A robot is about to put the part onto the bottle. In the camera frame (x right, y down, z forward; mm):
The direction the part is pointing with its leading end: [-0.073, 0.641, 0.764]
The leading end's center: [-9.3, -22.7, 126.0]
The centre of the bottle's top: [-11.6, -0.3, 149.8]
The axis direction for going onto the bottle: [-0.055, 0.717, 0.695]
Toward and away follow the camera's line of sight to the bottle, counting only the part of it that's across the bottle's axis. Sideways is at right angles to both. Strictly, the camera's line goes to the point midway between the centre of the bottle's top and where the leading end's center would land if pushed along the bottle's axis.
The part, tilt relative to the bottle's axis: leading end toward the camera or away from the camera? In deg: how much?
6° away
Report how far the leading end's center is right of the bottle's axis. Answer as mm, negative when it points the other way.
0.4
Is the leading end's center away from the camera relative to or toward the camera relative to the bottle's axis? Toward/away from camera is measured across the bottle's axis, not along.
toward
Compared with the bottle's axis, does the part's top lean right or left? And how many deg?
1° right
